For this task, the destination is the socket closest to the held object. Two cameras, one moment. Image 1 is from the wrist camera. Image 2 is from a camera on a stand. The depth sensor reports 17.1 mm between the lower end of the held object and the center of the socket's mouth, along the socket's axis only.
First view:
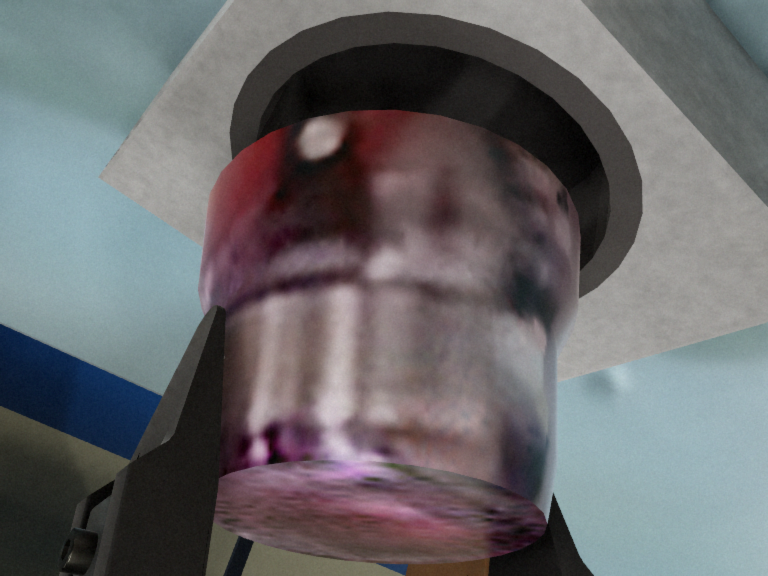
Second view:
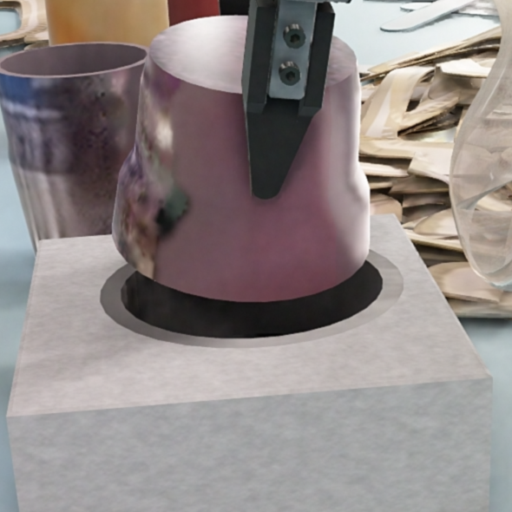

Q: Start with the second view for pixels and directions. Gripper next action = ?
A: Swing the held object's tail end 6 degrees to the left and 10 degrees away from the viewer, pivoting on its leading end. Shift the held object 2 mm to the right and 3 mm toward the viewer. Then slide it straight in.
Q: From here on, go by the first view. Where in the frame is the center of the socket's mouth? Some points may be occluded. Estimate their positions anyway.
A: [424, 200]
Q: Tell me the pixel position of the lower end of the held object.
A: [391, 249]
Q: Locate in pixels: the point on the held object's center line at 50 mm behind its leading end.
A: [375, 463]
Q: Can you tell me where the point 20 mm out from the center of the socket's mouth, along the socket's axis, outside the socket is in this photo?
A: [404, 263]
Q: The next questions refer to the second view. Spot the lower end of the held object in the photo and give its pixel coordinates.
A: [240, 232]
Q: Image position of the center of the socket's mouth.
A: [251, 284]
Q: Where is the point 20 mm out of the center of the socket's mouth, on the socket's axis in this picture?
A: [248, 226]
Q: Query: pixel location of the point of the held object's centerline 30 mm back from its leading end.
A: [246, 147]
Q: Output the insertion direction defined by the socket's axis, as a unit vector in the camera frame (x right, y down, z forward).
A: [0.05, 0.92, 0.40]
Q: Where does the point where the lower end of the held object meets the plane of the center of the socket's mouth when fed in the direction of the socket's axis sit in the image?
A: [243, 281]
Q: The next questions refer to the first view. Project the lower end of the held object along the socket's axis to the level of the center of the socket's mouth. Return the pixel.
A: [409, 196]
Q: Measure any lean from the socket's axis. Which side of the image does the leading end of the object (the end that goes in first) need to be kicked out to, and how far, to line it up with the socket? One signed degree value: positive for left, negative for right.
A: -12°
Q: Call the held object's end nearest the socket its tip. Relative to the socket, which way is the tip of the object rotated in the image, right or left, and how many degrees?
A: Left, 12 degrees
